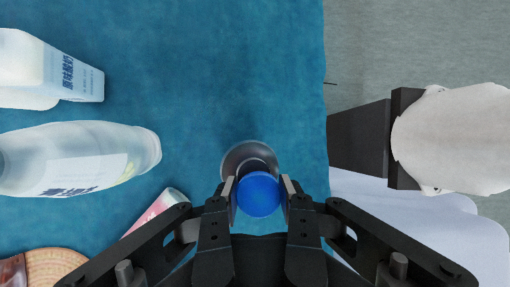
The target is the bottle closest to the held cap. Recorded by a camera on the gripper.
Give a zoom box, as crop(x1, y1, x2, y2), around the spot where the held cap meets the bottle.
crop(210, 140, 310, 240)
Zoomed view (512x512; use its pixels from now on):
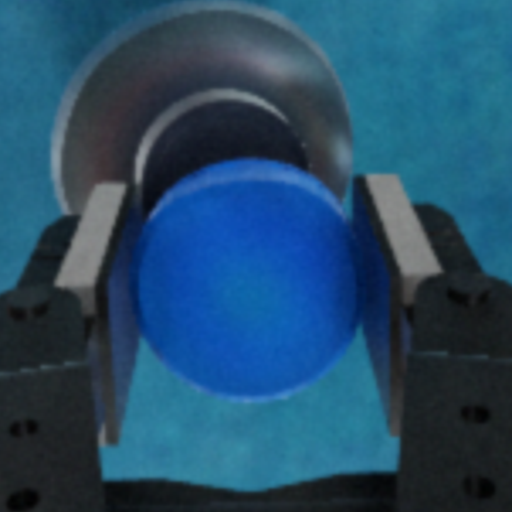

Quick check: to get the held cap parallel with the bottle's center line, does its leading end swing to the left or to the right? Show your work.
Leading end at (248, 261)
10 mm back along its center line: (249, 280)
If it were straight, that would be at (257, 278)
The difference has a component of 8.3 px to the left
At about 6.77 px/mm, that's 8.3 / 6.77 = 1.2 mm
Its back end leans asin(1.2 / 10) = 7° that way, so its leading end points to the right
Final answer: left

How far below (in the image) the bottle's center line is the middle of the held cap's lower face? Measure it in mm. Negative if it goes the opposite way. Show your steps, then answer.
Leading end at (248, 261), bottle at (229, 188)
Gap along the axis ≈ 2.2 mm
Pushed straight on, it lands at (246, 258)
Its miss has a component of 70.5 px toward the bottom of the picture
Scale that way ≈ 6.34 px/mm
Offset = 70.5 / 6.34 = 11.1 mm
Final answer: 11.1

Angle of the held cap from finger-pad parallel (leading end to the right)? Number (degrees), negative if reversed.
-1
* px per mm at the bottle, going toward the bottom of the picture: 6.3
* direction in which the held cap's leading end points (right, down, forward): [0.00, -0.02, 1.00]
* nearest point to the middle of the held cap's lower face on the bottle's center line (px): (231, 190)
